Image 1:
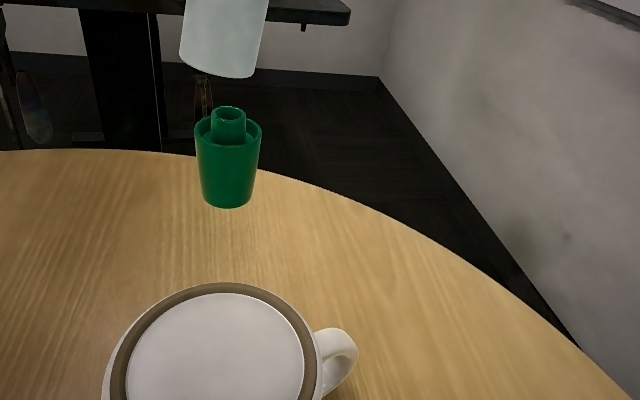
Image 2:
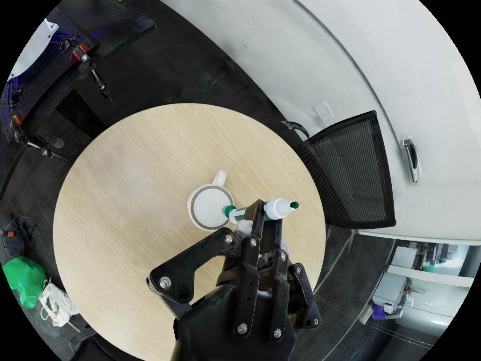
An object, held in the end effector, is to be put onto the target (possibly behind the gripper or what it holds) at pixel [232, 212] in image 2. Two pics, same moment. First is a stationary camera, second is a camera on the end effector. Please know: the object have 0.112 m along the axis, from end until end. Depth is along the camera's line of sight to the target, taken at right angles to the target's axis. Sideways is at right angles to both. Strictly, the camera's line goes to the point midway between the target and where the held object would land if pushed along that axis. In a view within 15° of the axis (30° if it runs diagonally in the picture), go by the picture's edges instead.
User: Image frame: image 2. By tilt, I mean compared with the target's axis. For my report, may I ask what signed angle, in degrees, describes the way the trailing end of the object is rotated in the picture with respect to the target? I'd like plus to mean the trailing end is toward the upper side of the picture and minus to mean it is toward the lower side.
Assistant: +11°

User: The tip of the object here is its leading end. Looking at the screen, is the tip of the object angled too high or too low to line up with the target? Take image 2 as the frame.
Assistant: Too low

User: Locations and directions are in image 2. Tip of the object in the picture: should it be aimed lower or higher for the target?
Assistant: higher

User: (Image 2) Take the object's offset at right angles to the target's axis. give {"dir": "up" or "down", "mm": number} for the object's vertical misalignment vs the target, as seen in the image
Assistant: {"dir": "down", "mm": 3.6}

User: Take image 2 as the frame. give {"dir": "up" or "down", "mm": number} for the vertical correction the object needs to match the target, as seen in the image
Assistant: {"dir": "up", "mm": 3.6}

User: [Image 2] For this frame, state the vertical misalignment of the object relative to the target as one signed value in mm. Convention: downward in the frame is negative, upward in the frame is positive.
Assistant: -3.6 mm
